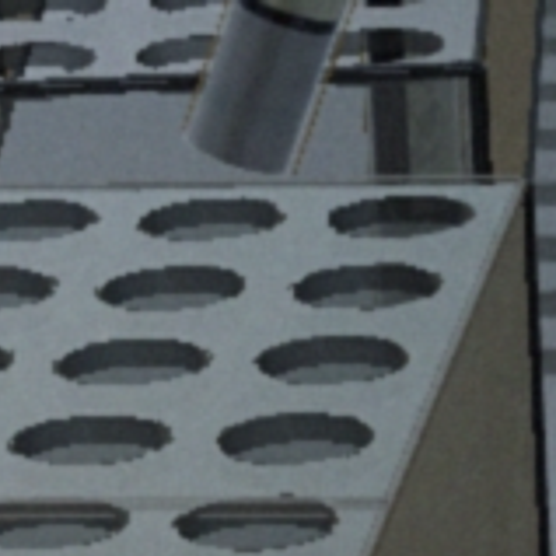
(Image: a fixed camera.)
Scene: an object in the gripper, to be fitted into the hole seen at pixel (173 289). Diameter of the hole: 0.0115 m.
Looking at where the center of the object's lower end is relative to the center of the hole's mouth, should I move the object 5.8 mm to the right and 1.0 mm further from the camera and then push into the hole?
No. That move goes the wrong way. Tilt the object's tail end 21.7° to the left, pivoting on its bottom. Shift the object 5.8 mm to the left and 1.0 mm further from the camera. Then guide it straight in.

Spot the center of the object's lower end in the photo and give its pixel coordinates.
[238, 153]

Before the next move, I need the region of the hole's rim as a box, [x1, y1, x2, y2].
[100, 269, 246, 310]

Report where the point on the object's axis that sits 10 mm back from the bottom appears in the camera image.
[279, 36]

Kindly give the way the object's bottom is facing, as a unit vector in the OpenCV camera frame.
[-0.31, 0.89, 0.35]

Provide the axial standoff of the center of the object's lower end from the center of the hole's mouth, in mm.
11.1

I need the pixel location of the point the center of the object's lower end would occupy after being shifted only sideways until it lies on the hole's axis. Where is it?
[164, 154]

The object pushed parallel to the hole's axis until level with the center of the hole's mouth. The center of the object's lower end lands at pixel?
[246, 288]

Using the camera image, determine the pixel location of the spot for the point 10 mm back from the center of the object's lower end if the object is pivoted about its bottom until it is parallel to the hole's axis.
[231, 29]
